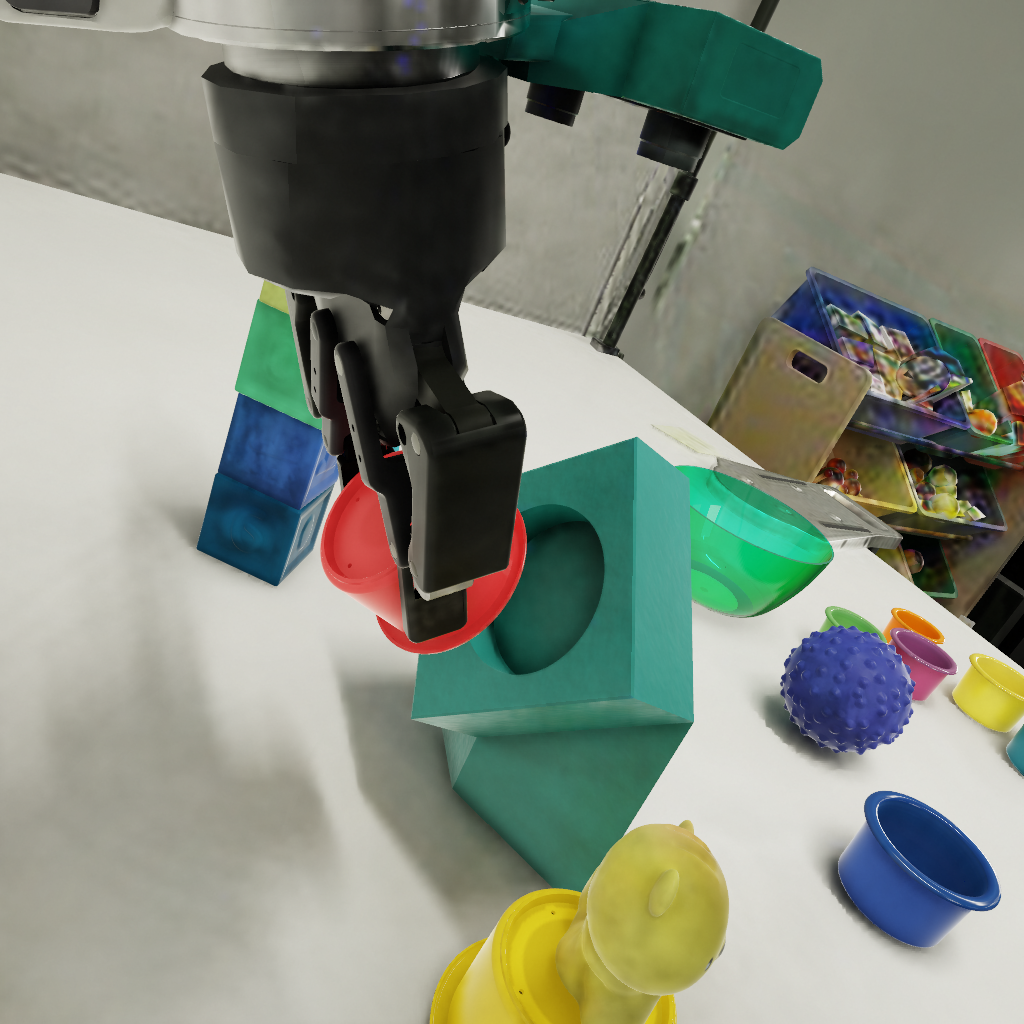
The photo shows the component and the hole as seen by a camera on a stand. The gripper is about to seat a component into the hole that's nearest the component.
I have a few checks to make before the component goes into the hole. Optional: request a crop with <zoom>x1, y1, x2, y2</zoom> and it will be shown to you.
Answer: <zoom>240, 420, 690, 870</zoom>
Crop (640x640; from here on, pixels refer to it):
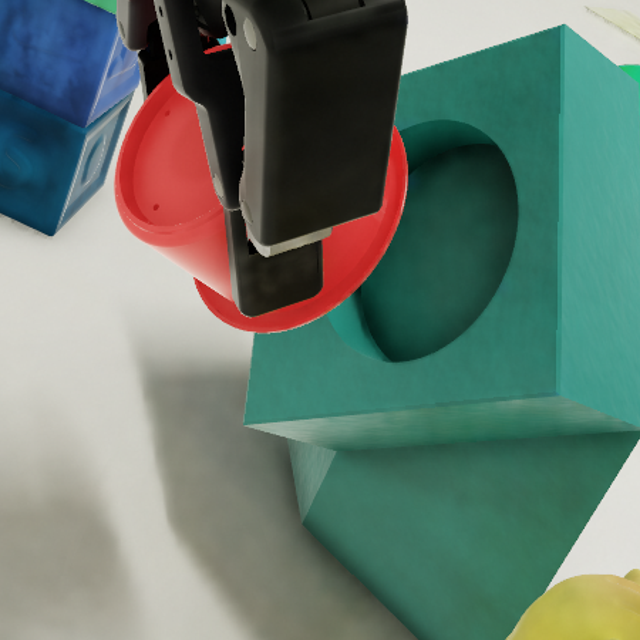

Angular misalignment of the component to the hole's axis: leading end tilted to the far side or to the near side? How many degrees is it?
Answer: 3 deg to the far side

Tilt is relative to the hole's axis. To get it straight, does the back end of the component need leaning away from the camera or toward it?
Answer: Away from the camera

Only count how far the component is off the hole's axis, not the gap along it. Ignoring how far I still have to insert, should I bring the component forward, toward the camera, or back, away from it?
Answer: I should bring it forward.

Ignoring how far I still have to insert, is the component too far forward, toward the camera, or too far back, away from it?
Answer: It's too far back.

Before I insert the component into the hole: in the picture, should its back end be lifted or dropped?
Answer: Dropped

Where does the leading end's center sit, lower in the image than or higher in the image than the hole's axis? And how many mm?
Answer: 7.4 mm lower

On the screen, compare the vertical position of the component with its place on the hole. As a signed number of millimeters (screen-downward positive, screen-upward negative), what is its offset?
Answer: +7.4 mm
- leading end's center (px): (299, 211)
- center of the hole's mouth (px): (412, 237)
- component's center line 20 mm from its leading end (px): (254, 178)
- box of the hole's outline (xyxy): [319, 119, 518, 361]
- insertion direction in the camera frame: [0.63, 0.37, 0.68]
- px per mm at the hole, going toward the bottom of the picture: 3.4
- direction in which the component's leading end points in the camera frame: [0.53, 0.48, 0.70]
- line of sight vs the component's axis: 46 deg
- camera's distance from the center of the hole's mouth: 34.5 cm
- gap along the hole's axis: 41.8 mm
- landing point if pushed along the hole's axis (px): (397, 257)
